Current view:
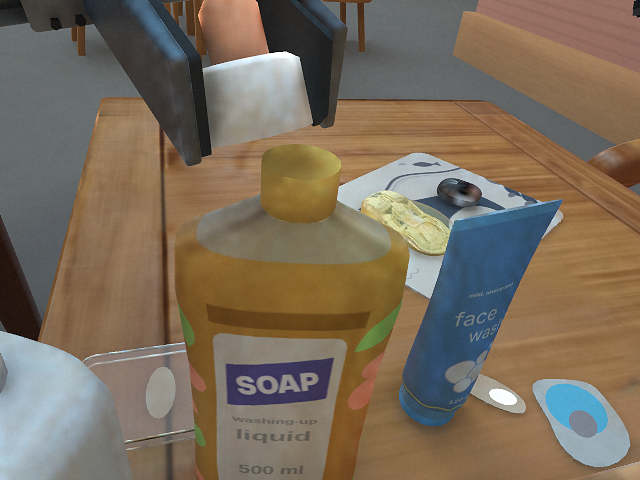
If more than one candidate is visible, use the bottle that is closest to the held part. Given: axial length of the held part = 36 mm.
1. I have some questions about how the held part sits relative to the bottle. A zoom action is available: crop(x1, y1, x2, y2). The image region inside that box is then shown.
crop(60, 0, 420, 360)
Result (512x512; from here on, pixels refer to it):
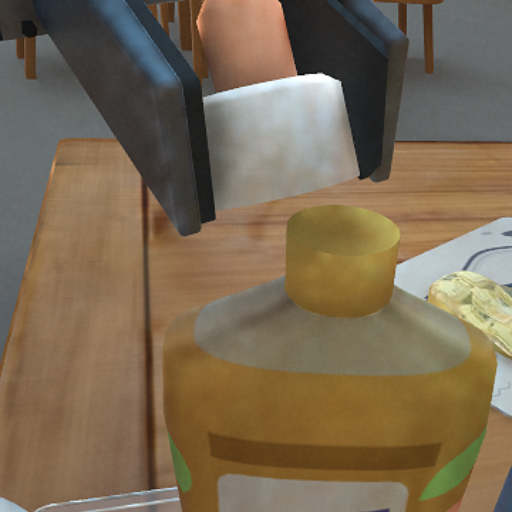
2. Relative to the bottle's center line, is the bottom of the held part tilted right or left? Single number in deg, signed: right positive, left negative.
16.6
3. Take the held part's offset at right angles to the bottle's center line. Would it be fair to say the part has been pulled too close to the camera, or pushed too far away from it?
pulled
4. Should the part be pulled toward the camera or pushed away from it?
pushed
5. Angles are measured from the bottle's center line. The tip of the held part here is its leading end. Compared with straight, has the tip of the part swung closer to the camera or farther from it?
closer
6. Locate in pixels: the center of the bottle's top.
(343, 228)
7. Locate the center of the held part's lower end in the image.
(283, 190)
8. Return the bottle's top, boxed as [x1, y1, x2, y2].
[286, 204, 400, 256]
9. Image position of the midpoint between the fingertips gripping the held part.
(291, 138)
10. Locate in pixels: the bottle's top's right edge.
(400, 232)
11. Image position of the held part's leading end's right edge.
(360, 173)
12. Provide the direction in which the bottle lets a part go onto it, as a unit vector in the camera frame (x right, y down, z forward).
[-0.10, 0.81, 0.57]
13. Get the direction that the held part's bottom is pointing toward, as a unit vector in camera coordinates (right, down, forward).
[0.21, 0.92, 0.32]
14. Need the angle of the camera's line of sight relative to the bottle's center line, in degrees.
64.4°
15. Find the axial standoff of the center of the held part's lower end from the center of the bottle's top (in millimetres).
11.6 mm
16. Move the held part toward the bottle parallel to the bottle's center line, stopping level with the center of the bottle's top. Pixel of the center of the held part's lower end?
(281, 244)
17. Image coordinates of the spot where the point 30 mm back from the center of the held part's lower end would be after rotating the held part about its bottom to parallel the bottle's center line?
(287, 23)
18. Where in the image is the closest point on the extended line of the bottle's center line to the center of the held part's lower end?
(348, 178)
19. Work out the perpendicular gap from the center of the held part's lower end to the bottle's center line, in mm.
15.9 mm
